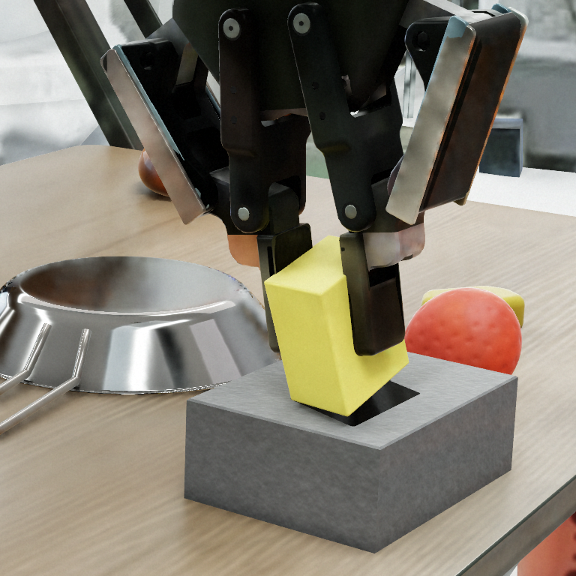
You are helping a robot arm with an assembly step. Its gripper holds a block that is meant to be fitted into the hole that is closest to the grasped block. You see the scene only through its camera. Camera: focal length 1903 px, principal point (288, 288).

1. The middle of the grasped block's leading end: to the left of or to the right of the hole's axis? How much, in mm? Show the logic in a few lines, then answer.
Bottom at (350, 382), hole at (355, 396)
Gap along the axis ≈ 6.2 mm
Pushed straight in, it lands at (349, 400)
Its miss has a component of 5.8 px left
Scale that way ≈ 3.17 px/mm
Offset = 5.8 / 3.17 = 1.8 mm
Answer: 1.8 mm left
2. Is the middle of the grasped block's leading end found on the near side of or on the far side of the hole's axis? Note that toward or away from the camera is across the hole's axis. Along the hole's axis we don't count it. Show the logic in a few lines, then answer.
Bottom at (350, 382), hole at (355, 396)
Gap along the axis ≈ 6.2 mm
Pushed straight in, it lands at (349, 400)
Its miss has a component of 4.9 px to the near side
Scale that way ≈ 1.01 px/mm
Offset = 4.9 / 1.01 = 4.9 mm
Answer: near side
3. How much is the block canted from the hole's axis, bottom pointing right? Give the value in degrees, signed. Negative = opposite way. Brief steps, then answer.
Bottom at (350, 382)
30 mm back along its center line: (331, 293)
If it were straight, that would be at (355, 289)
The difference has a component of 23.7 px left
At about 3.24 px/mm, that's 23.7 / 3.24 = 7.3 mm
Its tail end leans asin(7.3 / 30) = 14° that way, so its bottom points right
Answer: 14
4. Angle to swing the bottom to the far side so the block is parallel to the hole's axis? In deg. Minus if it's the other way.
-5
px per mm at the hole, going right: 3.2
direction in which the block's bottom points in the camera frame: [0.21, 0.92, 0.32]
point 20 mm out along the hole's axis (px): (359, 335)
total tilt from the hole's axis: 15°
